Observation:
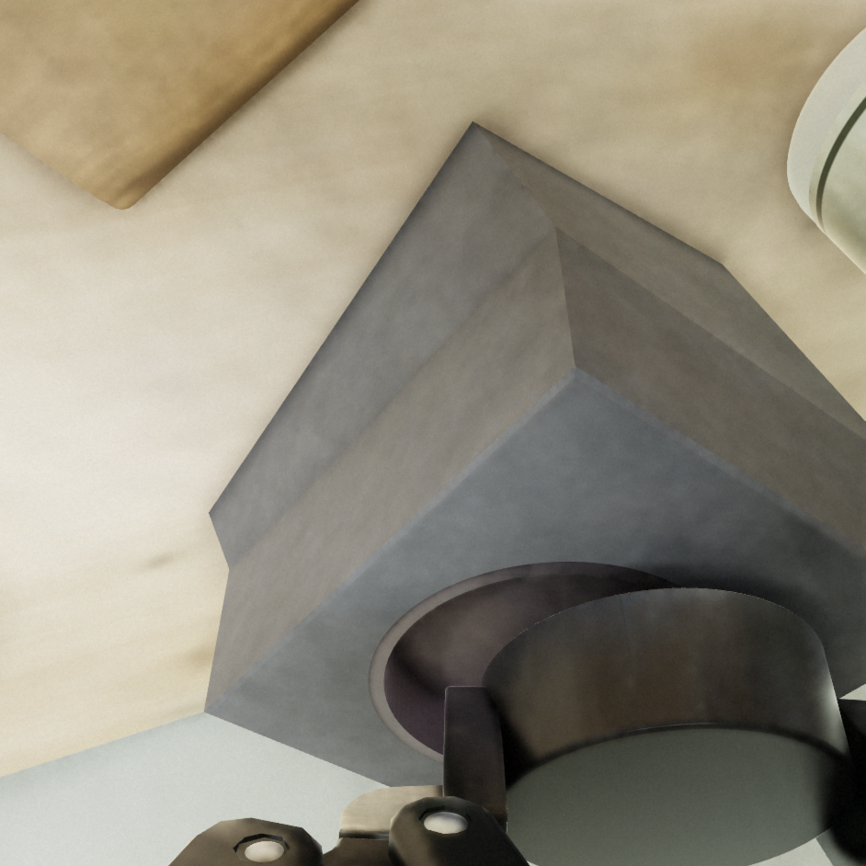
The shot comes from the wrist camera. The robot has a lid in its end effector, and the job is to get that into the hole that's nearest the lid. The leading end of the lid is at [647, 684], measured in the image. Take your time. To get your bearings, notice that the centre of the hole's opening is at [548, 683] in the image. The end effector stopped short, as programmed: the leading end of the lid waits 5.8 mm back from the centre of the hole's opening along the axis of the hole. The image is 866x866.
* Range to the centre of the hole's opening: 17.8 cm
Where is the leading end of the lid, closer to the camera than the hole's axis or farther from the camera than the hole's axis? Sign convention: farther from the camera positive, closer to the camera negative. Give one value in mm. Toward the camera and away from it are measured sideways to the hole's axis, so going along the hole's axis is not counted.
-5.6
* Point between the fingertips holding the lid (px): [649, 749]
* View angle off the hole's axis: 55 deg
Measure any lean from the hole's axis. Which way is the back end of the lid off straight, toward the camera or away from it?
Away from the camera, by 5°.
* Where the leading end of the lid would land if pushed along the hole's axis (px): [642, 652]
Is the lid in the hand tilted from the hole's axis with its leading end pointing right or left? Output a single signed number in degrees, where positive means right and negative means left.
-1
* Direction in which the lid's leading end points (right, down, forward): [0.00, -0.75, 0.66]
